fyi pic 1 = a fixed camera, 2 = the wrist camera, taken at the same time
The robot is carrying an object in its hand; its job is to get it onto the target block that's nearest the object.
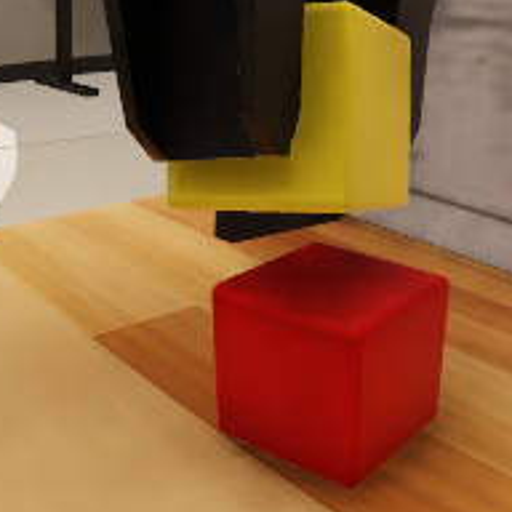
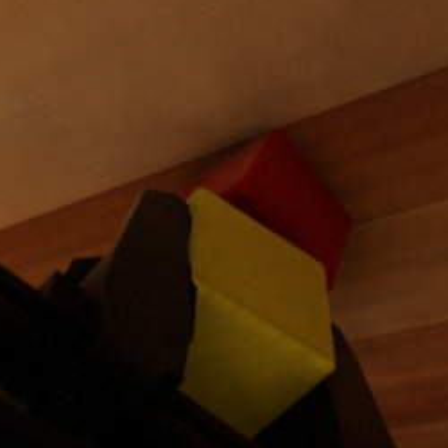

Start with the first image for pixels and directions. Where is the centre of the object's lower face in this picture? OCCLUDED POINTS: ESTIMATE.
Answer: [294, 208]
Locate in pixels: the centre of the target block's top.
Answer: [334, 278]
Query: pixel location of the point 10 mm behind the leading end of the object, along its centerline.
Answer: [294, 144]
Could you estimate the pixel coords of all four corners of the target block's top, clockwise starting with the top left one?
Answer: [207, 282], [315, 237], [453, 275], [359, 333]
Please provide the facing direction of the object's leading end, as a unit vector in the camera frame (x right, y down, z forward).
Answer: [-0.01, 0.99, 0.11]
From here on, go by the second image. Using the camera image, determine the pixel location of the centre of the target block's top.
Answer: [235, 268]
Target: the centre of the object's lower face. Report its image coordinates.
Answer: [217, 273]
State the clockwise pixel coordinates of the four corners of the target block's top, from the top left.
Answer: [142, 244], [244, 182], [334, 292], [227, 343]
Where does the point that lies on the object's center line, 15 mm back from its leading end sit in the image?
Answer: [214, 323]
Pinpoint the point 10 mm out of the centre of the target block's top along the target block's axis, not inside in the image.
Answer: [221, 295]
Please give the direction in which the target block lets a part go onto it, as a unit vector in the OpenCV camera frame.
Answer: [0.35, -0.52, 0.78]
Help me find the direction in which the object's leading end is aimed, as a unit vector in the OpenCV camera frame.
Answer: [0.10, -0.57, 0.82]
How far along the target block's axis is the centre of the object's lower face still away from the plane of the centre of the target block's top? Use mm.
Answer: 12.6 mm
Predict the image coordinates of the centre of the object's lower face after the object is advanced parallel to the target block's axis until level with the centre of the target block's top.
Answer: [234, 239]
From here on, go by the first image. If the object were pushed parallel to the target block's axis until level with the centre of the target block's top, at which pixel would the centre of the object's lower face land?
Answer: [292, 282]
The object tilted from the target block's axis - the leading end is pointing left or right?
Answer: right
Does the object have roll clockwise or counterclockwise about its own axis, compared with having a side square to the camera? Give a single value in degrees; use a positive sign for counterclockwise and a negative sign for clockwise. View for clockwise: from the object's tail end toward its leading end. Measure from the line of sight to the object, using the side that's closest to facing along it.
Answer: -24.6
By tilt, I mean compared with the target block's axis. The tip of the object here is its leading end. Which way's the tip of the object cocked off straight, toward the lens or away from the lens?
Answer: Toward
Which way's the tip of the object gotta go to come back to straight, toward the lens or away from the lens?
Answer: Away
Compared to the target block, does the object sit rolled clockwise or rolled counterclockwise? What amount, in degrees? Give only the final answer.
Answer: 12.8 deg counterclockwise
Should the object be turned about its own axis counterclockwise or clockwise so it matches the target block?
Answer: clockwise
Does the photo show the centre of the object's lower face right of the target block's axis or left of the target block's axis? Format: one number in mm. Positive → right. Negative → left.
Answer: -6.9
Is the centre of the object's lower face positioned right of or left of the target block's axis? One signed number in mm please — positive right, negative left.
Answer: -6.9
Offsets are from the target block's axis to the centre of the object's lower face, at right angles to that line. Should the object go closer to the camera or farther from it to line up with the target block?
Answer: Farther
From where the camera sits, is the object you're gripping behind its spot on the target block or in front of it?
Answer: In front
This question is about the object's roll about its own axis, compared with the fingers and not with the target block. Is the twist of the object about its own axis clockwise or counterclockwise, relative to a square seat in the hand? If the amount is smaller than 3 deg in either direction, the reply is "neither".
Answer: counterclockwise
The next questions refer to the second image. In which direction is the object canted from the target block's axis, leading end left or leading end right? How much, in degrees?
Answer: 14.5 deg left
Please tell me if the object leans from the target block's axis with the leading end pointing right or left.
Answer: left
